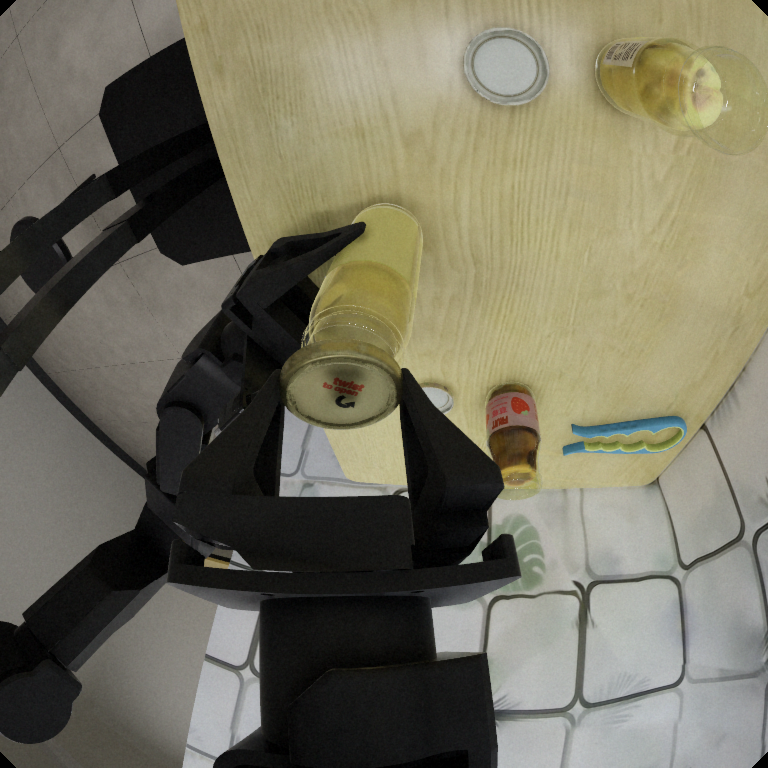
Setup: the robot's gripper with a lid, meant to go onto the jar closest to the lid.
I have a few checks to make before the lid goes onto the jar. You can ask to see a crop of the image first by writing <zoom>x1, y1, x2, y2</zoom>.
<zoom>270, 280, 450, 460</zoom>
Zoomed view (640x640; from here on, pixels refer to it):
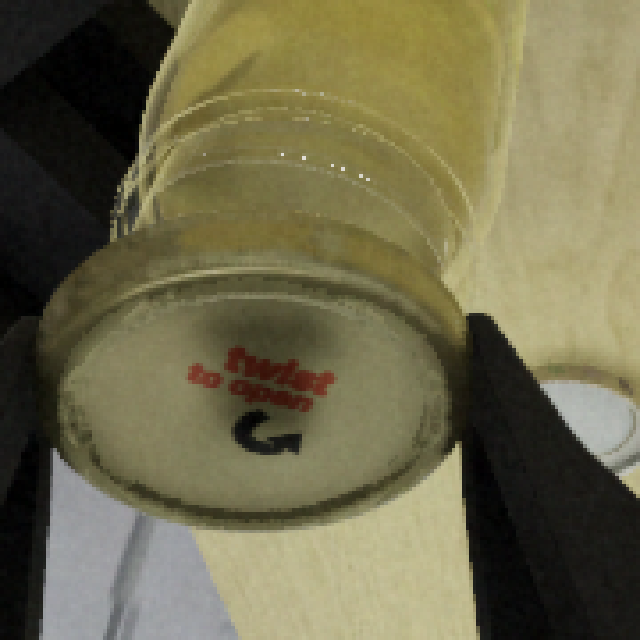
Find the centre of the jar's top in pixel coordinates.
[284, 290]
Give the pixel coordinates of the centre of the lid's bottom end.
[253, 366]
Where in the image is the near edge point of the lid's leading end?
[296, 207]
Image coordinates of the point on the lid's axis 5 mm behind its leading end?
[253, 396]
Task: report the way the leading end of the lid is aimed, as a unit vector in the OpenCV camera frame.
[-0.07, -0.76, 0.64]
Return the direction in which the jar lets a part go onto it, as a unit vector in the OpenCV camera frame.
[0.14, -0.75, 0.64]
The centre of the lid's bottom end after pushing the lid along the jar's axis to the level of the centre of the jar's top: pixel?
[279, 276]
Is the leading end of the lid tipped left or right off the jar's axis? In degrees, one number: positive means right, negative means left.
-11
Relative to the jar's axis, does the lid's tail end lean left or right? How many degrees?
11 degrees right
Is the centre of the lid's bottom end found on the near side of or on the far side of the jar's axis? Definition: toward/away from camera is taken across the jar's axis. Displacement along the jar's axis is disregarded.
Near side
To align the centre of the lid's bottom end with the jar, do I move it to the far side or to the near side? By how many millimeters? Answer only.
2.3 mm to the far side
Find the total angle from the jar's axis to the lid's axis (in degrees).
12
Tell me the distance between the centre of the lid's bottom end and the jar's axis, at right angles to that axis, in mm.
2.6
